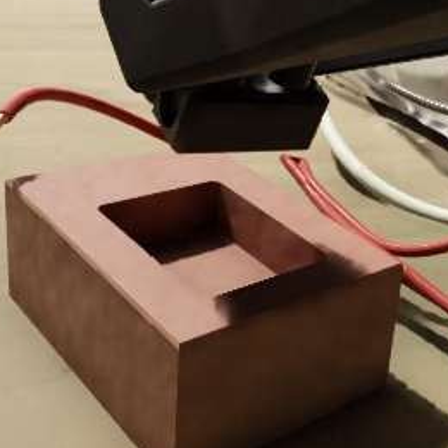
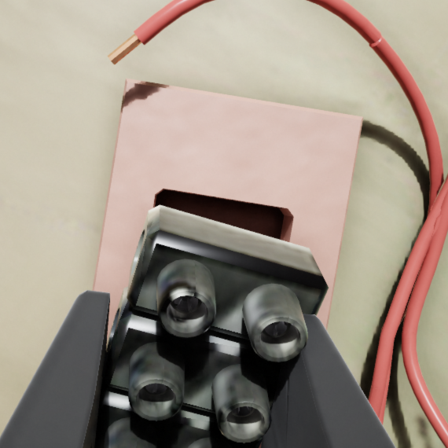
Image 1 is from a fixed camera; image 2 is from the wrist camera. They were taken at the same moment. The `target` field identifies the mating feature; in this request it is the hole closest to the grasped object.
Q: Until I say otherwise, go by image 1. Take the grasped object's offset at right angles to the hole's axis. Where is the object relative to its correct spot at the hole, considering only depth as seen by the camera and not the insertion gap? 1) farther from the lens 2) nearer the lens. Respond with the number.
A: 2

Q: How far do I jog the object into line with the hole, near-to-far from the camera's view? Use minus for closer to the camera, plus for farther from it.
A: +2.6 mm

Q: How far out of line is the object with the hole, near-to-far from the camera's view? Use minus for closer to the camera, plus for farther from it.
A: -2.6 mm

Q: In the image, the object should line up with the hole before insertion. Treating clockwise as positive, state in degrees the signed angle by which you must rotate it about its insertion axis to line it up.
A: -8°

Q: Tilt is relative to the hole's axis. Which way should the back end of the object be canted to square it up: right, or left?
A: It should be canted left.

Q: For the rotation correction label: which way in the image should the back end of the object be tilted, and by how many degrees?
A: Left, 13°

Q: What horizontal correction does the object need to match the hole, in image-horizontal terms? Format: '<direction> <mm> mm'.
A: right 1.8 mm

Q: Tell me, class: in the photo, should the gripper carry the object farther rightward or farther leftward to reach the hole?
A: It should carry it farther rightward.

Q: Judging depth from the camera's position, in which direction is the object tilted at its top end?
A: Toward the camera's position
